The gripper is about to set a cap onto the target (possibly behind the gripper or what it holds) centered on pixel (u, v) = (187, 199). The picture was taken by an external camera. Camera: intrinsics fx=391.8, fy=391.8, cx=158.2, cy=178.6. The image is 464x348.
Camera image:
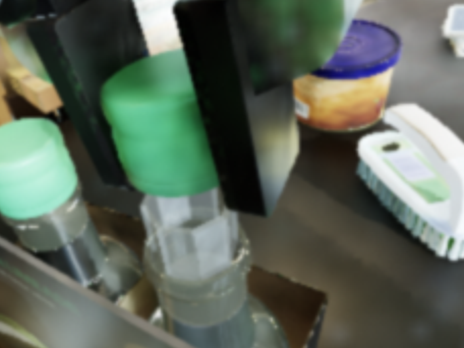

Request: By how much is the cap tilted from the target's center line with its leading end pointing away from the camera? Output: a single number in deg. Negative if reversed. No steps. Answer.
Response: -4
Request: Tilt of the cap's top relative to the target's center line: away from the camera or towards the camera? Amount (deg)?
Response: 4° away
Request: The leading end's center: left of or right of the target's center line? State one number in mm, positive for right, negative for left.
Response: 1.3
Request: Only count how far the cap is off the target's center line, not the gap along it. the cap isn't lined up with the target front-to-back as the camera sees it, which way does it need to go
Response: forward, toward the camera
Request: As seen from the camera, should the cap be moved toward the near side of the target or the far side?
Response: near
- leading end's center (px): [187, 158]
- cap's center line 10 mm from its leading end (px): [176, 114]
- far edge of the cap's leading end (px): [182, 129]
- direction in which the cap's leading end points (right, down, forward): [0.24, 0.79, 0.56]
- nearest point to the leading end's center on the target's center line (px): [182, 166]
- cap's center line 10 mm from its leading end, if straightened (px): [180, 115]
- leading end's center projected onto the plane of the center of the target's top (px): [192, 190]
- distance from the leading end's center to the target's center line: 2.8 mm
